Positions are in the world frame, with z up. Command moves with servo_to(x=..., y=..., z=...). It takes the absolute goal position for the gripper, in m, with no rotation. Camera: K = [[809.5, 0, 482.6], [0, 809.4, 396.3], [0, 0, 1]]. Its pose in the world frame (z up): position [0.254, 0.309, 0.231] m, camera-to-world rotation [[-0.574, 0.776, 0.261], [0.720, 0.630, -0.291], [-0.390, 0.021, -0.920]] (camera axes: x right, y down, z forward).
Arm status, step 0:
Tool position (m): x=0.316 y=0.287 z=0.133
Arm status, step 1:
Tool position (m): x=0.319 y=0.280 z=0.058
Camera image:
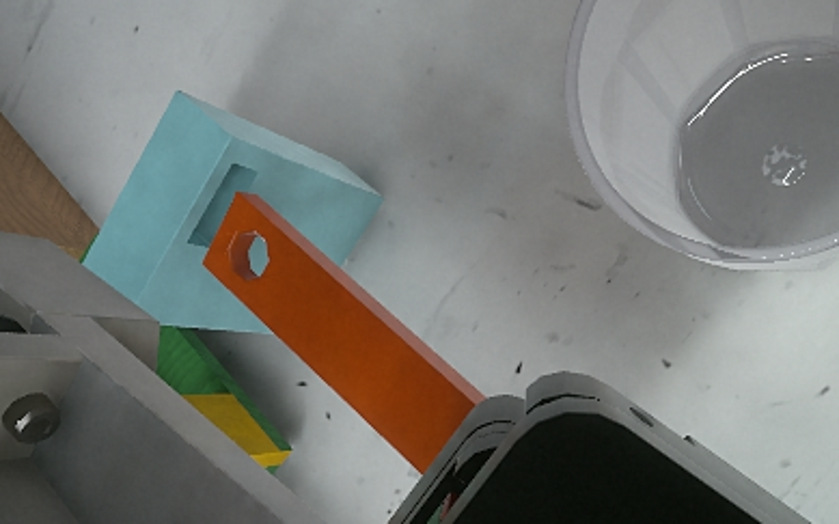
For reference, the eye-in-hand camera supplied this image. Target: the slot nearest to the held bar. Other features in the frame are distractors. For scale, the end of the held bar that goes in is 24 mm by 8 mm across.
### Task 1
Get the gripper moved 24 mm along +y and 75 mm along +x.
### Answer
servo_to(x=0.394, y=0.304, z=0.058)
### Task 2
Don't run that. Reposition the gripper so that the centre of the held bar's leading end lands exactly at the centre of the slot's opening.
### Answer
servo_to(x=0.317, y=0.269, z=0.052)
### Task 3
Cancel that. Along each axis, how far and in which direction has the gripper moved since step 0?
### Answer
x=0.003 y=-0.007 z=-0.075
